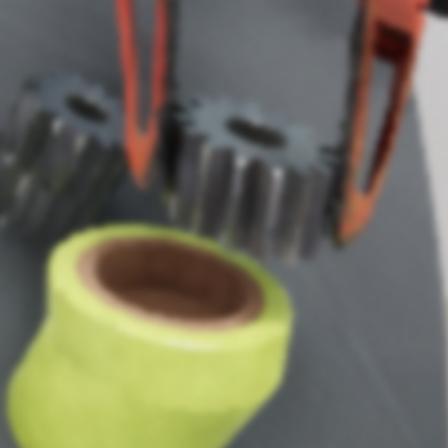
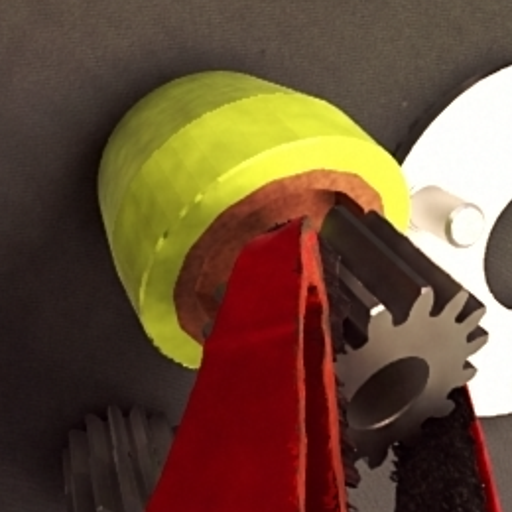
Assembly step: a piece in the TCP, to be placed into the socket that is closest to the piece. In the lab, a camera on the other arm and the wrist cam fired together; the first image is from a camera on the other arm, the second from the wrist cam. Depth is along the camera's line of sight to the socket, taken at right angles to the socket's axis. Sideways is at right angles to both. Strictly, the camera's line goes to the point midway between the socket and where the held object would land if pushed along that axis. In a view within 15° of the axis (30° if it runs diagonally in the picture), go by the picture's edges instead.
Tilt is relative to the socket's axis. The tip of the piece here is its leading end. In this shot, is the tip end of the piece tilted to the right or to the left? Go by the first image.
It's tilted to the left.
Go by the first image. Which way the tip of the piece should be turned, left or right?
It should be turned to the right.
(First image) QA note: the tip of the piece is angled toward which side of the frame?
Left
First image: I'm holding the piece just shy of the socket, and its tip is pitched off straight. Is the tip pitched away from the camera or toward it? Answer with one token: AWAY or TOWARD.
AWAY
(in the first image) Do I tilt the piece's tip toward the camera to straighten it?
Yes.
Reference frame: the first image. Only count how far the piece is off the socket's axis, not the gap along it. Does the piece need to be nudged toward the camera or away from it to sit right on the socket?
Away from it
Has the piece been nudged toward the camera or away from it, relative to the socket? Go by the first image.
Toward it
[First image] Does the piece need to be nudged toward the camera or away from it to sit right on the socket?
Away from it
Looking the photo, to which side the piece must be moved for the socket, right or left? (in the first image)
Left
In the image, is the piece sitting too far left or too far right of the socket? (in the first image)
Right
